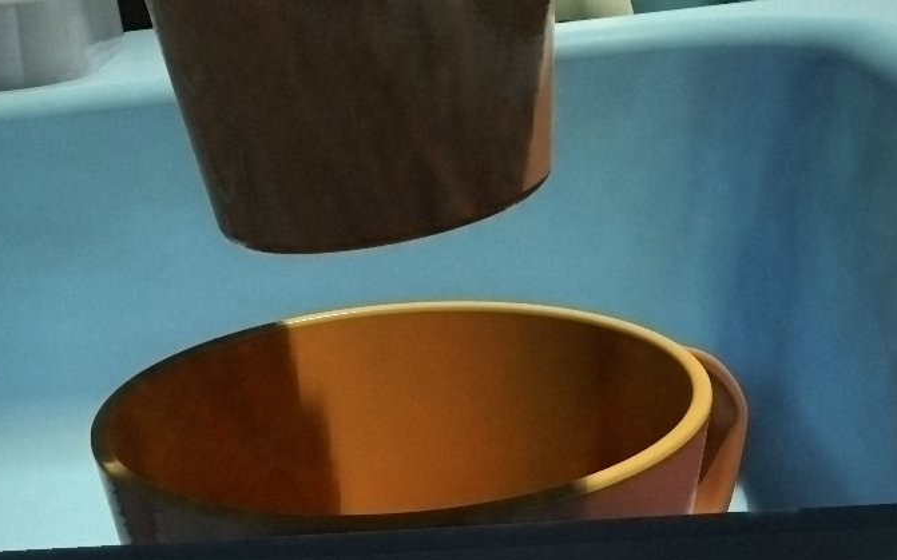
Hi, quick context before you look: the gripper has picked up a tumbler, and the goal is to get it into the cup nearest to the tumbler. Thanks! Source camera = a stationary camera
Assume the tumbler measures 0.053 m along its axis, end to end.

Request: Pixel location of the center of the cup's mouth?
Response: (389, 392)
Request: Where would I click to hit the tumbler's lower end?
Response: (382, 202)
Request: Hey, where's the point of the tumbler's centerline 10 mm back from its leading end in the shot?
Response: (366, 92)
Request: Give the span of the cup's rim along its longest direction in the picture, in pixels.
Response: 587 px
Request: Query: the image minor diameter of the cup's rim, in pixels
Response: 204 px
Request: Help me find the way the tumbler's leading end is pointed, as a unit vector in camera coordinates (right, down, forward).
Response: [0.21, 0.88, 0.42]
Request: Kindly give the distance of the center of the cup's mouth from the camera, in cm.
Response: 14.6 cm
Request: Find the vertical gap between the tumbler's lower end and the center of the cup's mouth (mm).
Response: 18 mm
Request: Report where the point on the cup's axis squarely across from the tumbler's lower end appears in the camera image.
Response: (376, 204)
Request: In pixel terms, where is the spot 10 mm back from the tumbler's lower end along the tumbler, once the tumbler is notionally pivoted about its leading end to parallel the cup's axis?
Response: (375, 90)
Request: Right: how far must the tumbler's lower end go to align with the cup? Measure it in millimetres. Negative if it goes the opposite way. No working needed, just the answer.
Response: -1
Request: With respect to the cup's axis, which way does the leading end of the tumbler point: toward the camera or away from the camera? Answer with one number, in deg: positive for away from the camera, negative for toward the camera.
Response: 1
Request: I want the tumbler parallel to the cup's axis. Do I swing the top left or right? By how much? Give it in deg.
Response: Right, 5 deg
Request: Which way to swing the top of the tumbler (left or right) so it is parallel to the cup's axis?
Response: Right
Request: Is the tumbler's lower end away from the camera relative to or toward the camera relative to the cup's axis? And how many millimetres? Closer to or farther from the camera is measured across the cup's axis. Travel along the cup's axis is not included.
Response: Away, 1 mm
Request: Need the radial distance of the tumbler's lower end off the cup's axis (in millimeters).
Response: 1 mm
